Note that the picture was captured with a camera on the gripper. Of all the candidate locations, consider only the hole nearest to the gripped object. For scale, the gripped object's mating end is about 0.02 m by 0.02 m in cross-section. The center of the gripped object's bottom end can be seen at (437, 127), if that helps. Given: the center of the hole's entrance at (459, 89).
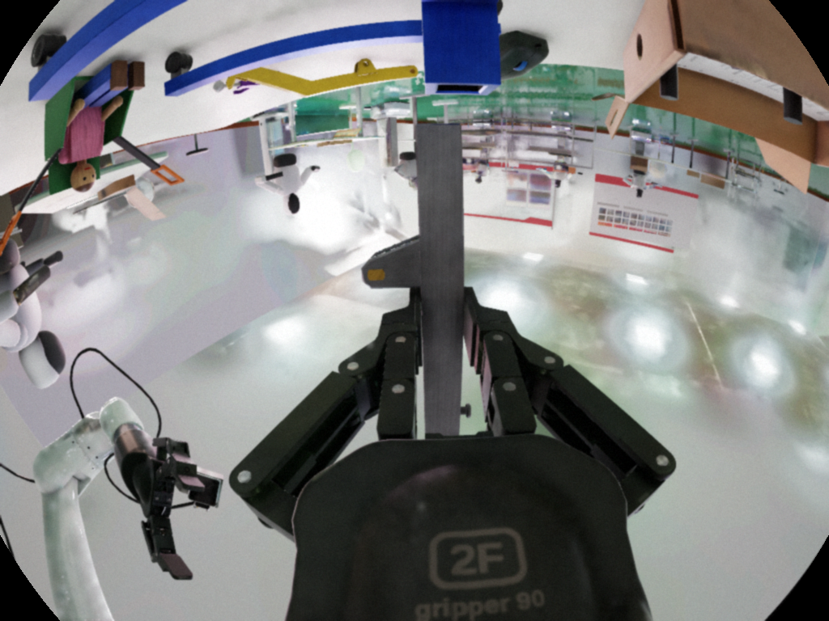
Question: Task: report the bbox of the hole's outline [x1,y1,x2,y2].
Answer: [436, 85, 486, 93]

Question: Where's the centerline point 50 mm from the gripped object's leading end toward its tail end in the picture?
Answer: (440, 232)

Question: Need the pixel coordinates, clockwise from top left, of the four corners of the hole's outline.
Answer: (437, 85), (486, 86), (479, 93), (436, 92)

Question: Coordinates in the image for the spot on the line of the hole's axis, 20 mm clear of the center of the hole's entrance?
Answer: (460, 129)

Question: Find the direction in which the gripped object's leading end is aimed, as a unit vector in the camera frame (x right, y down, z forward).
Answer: [-0.04, -0.94, -0.34]

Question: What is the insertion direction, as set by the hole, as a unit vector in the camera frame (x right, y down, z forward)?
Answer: [-0.04, -0.88, -0.48]

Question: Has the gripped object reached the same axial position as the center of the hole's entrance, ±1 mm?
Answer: No

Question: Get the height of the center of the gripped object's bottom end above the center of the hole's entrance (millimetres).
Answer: 19.4 mm

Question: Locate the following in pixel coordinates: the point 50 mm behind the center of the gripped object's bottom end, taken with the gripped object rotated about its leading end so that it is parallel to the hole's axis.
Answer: (439, 230)

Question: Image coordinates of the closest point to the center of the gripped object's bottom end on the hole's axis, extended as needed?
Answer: (460, 128)

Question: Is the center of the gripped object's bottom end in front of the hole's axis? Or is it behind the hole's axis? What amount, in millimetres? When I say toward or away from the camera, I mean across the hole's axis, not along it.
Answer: Can't tell exactly from this view: somewhere between 8.0 mm in front and 4.0 mm behind. I'd look again from closer, or from another side.

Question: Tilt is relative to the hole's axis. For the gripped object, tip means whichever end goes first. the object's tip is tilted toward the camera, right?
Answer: no

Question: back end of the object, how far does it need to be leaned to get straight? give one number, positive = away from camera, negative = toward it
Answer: +9°

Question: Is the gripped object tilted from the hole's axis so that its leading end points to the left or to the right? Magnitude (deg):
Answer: Left, 1°

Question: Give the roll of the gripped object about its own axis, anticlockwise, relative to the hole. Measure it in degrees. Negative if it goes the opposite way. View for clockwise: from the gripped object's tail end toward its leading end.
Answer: -1
